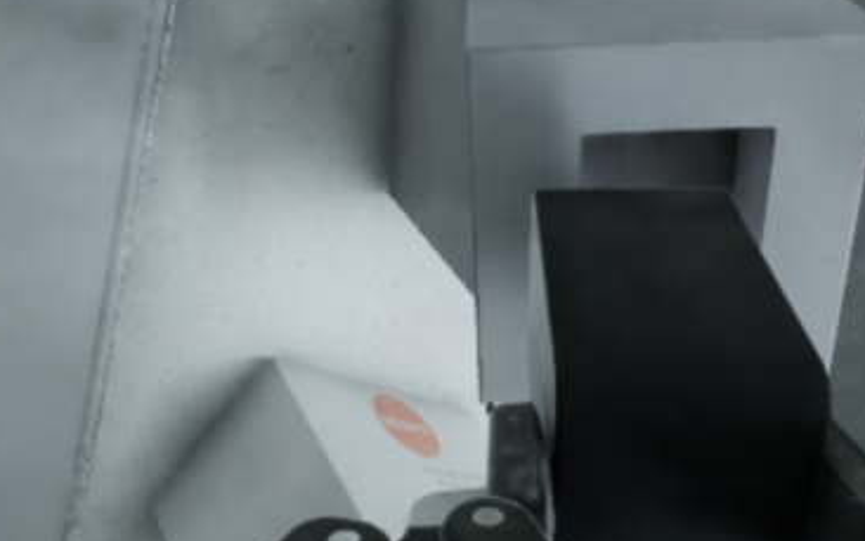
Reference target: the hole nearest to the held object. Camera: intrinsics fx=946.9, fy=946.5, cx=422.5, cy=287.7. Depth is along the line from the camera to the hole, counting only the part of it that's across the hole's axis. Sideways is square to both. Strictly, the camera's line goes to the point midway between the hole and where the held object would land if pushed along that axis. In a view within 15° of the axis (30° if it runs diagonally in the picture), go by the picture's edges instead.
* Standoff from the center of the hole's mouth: 19.6 mm
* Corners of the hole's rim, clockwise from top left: (580, 133), (777, 126), (752, 320), (576, 324)
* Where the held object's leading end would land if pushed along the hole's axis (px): (608, 234)
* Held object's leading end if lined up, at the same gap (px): (685, 270)
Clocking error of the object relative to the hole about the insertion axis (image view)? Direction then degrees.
CW 2 deg
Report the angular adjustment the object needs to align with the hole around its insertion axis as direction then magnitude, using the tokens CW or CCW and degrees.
CCW 2
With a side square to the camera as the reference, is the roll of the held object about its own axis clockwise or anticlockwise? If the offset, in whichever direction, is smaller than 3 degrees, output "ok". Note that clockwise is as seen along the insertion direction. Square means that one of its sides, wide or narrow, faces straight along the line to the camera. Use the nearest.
Clockwise
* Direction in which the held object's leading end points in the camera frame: [0.05, -0.50, 0.86]
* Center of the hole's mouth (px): (670, 231)
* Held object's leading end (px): (618, 273)
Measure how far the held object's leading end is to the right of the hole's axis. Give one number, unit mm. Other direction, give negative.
-14.2
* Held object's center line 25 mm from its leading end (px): (633, 334)
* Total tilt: 0 degrees
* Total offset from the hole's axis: 14.8 mm
